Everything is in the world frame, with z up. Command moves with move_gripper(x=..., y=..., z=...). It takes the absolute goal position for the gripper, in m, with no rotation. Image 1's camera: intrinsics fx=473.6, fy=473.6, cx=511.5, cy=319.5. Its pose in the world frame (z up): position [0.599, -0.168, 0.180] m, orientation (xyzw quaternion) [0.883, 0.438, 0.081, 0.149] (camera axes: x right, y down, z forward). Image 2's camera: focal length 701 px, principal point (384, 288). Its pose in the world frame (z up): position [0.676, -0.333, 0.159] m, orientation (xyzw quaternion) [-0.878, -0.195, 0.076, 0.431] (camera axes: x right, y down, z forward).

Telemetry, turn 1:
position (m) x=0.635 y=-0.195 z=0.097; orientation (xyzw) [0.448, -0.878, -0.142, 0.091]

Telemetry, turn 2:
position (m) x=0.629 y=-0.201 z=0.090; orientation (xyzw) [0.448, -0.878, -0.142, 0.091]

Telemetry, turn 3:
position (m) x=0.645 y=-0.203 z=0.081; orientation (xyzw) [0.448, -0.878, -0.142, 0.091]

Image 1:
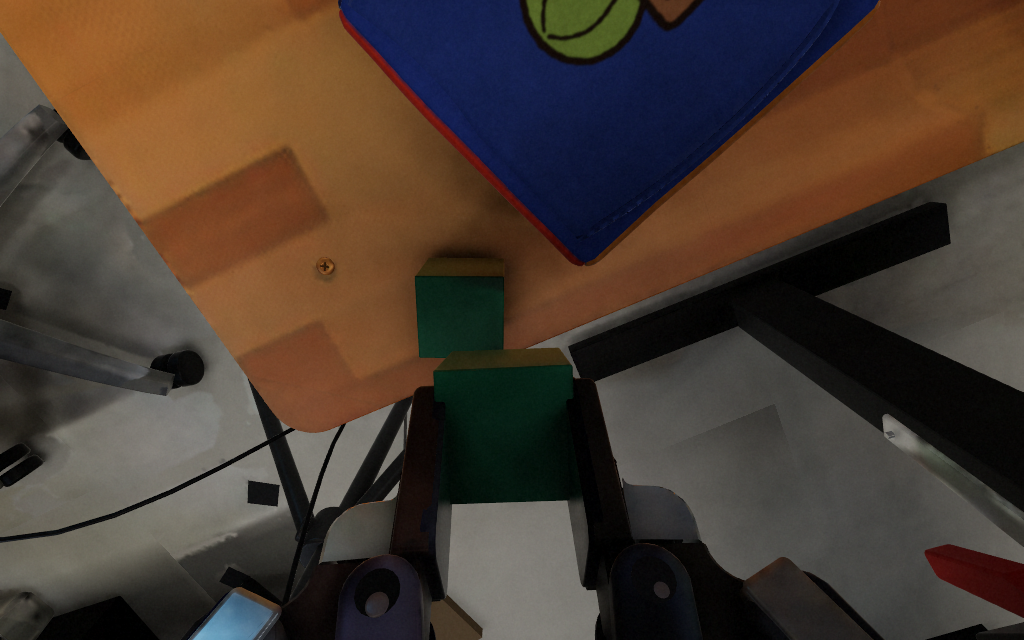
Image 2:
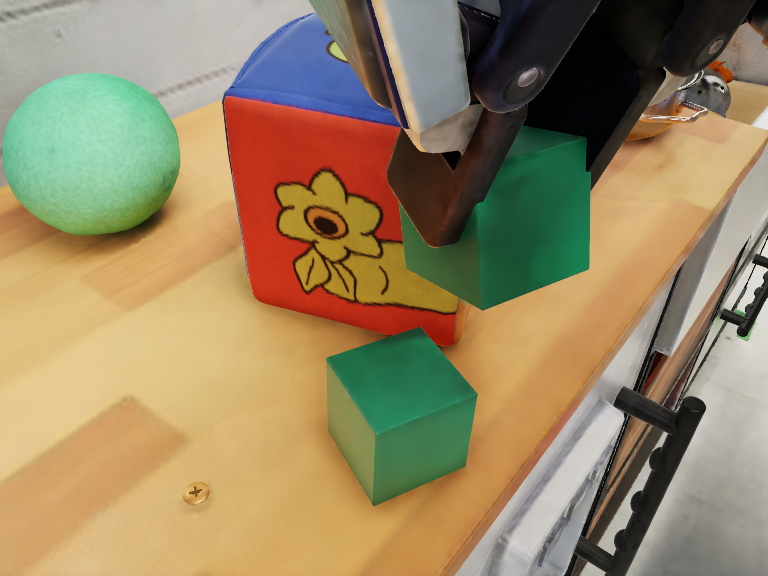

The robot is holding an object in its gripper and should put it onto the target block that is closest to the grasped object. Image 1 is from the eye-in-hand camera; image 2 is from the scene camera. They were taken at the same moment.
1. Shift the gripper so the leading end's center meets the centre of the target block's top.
move_gripper(x=0.626, y=-0.209, z=0.045)
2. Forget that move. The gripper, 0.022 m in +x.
move_gripper(x=0.667, y=-0.203, z=0.081)
